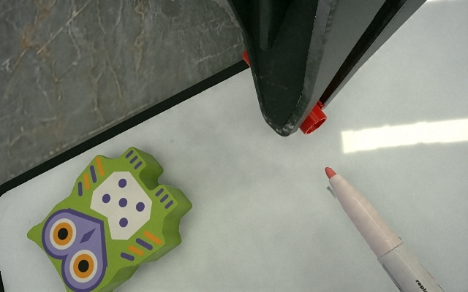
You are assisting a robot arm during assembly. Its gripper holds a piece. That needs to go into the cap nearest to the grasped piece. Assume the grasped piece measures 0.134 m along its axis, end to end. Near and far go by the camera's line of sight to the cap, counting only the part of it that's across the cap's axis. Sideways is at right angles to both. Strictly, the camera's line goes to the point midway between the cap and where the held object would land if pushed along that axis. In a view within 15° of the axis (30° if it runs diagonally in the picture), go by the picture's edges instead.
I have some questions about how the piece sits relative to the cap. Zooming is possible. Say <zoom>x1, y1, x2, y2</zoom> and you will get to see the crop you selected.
<zoom>230, 110, 390, 270</zoom>
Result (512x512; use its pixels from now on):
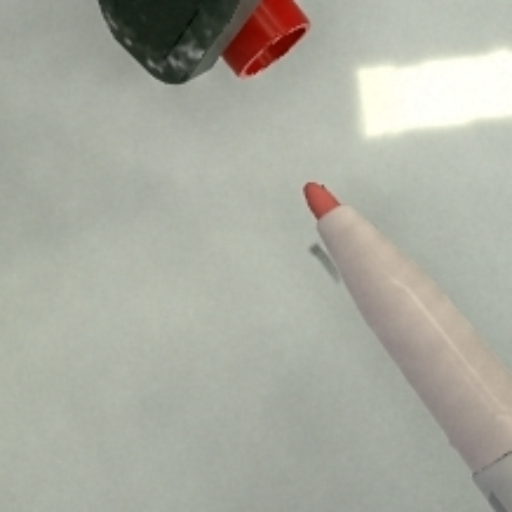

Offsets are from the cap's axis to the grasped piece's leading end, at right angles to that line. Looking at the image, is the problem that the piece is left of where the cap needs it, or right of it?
It's left of it.

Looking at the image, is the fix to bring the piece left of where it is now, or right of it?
The fix is to bring it right.
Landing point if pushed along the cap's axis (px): (222, 75)

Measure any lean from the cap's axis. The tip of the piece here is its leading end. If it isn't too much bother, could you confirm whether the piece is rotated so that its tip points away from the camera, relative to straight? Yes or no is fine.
Yes
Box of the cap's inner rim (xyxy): [244, 26, 306, 74]
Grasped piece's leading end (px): (307, 183)

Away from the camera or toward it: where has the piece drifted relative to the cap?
Toward it

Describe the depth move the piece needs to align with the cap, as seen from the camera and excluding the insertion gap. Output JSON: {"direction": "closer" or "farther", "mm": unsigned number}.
{"direction": "farther", "mm": 7.1}
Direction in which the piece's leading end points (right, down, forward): [-0.50, -0.76, 0.42]
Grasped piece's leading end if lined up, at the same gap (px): (358, 154)
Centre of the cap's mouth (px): (275, 51)
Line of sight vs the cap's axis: 78°
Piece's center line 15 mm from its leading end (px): (395, 297)
